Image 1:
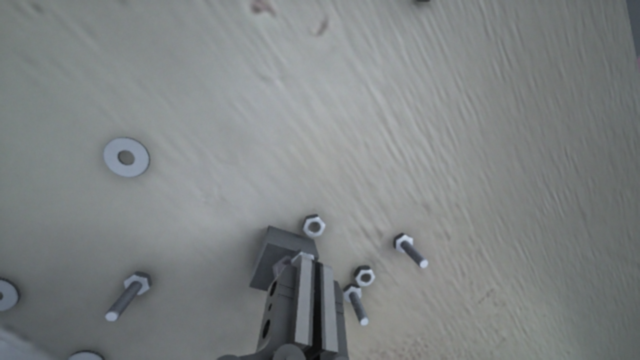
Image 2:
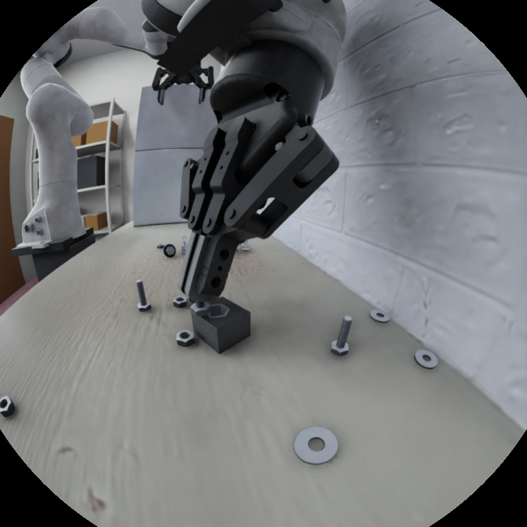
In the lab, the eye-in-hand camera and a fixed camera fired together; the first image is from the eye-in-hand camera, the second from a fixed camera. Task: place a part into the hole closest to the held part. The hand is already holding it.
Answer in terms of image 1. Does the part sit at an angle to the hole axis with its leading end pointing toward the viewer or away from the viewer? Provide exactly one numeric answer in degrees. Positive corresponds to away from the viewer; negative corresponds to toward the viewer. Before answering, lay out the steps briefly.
Leading end at (302, 258)
10 mm back along its center line: (304, 270)
If it were straight, that would be at (304, 270)
The difference has a component of 0.2 px away from the viewer
At about 1.75 px/mm, that's 0.2 / 1.75 = 0.1 mm
Its tail end leans asin(0.1 / 10) = 1° that way, so its leading end points toward the viewer
Answer: -1
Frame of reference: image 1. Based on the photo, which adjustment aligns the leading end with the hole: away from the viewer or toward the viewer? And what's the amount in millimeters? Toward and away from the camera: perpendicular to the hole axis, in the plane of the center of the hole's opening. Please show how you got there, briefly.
Image 1: leading end at (302, 258), hole at (288, 270)
Image 2: leading end at (201, 311), hole at (216, 310)
Let g be the gap along the axis, d the offset away from image 1's camera, and s the offset to the right in image 1
s ≈ 7.7 mm
In image 1 it looks -4.9 mm out along the axis: 0.57 g + 0.82 d - 0.04 s = -4.9
In image 2 it looks 0.0 mm out along the axis: 0.85 g + 0.48 d + 0.23 s = 0.0
Solving: g = 1.8 mm, d = -6.8 mm
Answer: away, 6.8 mm
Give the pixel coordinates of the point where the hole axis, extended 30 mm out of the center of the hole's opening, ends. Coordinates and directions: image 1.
(292, 313)
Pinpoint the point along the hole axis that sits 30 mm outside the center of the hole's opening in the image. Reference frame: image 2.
(213, 268)
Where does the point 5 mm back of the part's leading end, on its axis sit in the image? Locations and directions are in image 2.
(200, 304)
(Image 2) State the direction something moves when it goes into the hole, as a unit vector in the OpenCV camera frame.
[-0.04, 0.94, 0.34]
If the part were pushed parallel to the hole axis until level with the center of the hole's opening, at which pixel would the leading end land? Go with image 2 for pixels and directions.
(201, 313)
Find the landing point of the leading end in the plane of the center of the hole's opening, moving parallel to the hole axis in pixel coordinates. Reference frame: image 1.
(301, 257)
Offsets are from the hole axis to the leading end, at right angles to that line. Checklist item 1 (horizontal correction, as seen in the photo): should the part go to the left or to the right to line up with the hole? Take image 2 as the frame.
Right
